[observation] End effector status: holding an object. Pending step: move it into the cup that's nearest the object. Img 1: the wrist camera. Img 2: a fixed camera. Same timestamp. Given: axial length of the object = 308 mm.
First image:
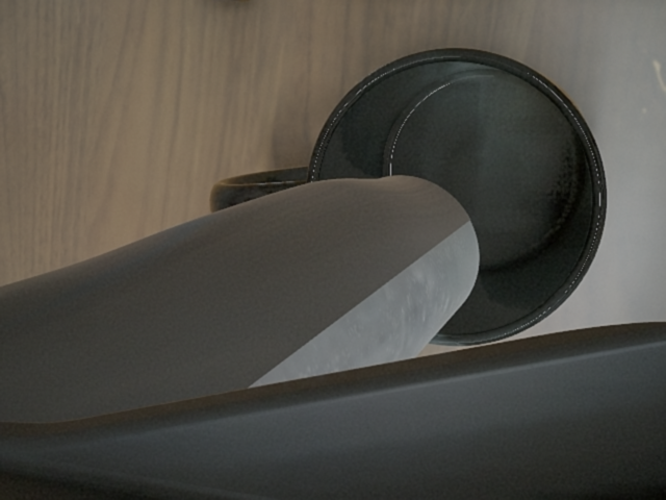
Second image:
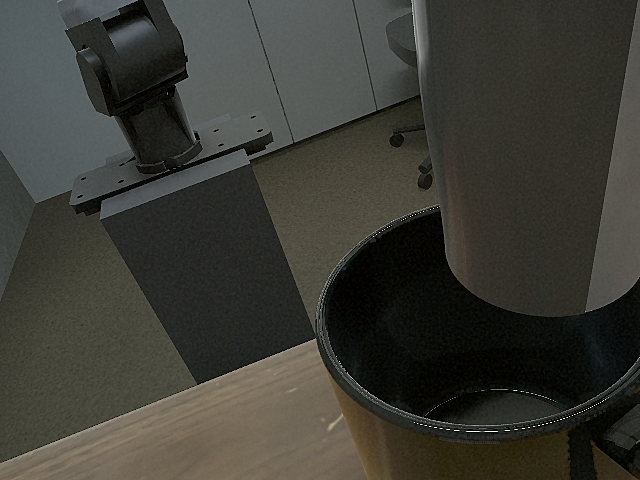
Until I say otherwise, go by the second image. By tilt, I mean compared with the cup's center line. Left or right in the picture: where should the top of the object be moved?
Left

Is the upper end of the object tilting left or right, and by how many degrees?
Right, 5 degrees

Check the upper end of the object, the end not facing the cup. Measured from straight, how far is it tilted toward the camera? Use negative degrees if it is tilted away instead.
5°

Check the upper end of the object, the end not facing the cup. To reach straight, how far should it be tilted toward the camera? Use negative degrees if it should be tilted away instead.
-5°

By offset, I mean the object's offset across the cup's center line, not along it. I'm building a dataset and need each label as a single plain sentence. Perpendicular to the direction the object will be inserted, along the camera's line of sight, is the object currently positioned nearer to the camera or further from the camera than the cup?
It is positioned nearer to the camera.

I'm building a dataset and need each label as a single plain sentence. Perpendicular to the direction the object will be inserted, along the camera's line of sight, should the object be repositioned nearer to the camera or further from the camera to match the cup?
It should be repositioned further from the camera.

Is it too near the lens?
Yes

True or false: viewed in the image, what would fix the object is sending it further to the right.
False

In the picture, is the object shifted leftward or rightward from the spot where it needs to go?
It's shifted rightward.
